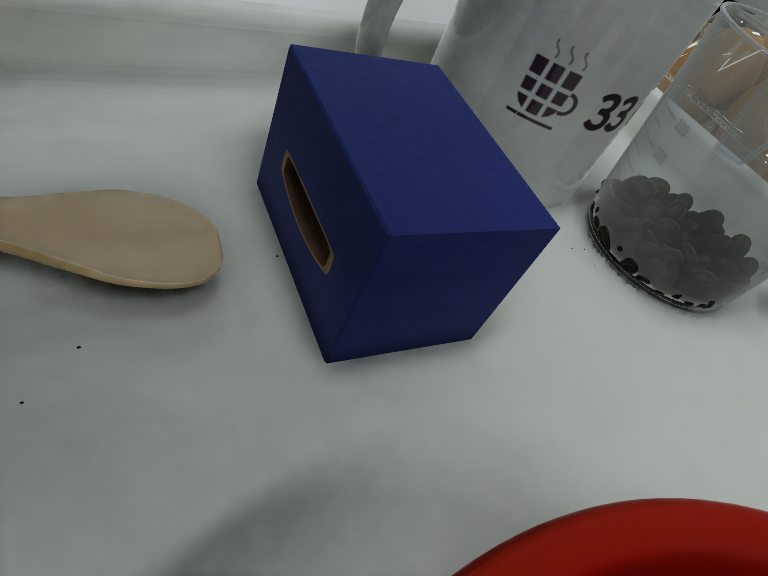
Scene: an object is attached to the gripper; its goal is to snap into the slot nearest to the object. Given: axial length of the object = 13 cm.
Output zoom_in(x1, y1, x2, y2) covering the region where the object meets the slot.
zoom_in(30, 70, 490, 530)
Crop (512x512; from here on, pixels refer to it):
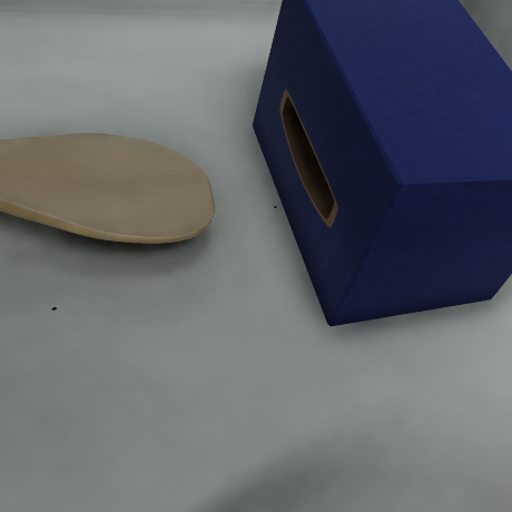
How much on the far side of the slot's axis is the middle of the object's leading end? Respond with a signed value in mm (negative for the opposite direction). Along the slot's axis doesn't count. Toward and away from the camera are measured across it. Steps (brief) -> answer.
Leading end at [213, 198], slot at [304, 159]
Gap along the axis ≈ 19.7 mm
Pushed straight in, it lands at [293, 194]
Its miss has a component of 12.8 px to the far side
Scale that way ≈ 1.57 px/mm
Offset = 12.8 / 1.57 = 8.2 mm
Answer: 8.2
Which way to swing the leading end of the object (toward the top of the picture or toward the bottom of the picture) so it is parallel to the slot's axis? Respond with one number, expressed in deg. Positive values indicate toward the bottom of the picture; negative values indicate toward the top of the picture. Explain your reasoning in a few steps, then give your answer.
Leading end at [213, 198]
30 mm back along its center line: [66, 182]
If it were straight, that would be at [65, 205]
The difference has a component of 23.7 px toward the top of the picture
At about 4.93 px/mm, that's 23.7 / 4.93 = 4.8 mm
Its rear end leans asin(4.8 / 30) = 9° that way, so its leading end points toward the bottom of the picture
Answer: -9
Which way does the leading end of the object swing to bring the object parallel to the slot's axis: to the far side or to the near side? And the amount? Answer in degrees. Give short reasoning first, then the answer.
If it were straight, the object would be seen about 76° from end-on
It's seen about 74° from end-on
Its rear end leans 76 - 74 = 2° to the near side, so its leading end points to the far side
Answer: Near side, 2°
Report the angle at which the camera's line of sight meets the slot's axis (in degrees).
68°
